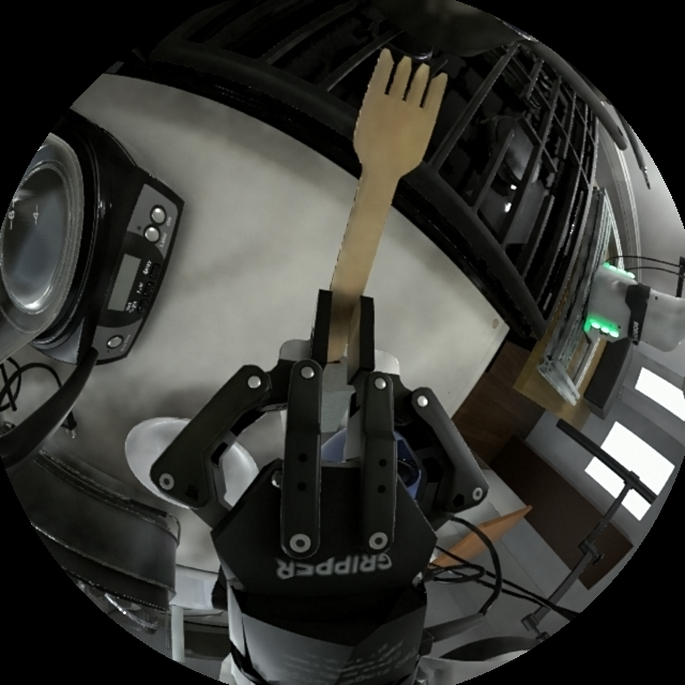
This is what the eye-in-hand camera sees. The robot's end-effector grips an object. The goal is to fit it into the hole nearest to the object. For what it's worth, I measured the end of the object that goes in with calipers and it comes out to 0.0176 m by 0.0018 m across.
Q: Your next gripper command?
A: Twist the object 3° anticlockwise, as seen from its rear end. Then push it straight in.
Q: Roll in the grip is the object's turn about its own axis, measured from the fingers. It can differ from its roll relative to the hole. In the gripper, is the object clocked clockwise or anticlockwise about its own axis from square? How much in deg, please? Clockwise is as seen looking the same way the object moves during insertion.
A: anticlockwise, 9°
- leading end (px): (327, 361)
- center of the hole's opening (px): (326, 361)
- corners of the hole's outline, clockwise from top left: (311, 360), (340, 360), (341, 363), (312, 363)
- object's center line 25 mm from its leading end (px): (335, 331)
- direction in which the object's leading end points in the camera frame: [-0.23, 0.69, 0.68]
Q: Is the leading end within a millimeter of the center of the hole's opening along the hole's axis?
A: yes
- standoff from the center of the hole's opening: 0.7 mm
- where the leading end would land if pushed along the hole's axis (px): (326, 361)
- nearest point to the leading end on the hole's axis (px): (327, 361)
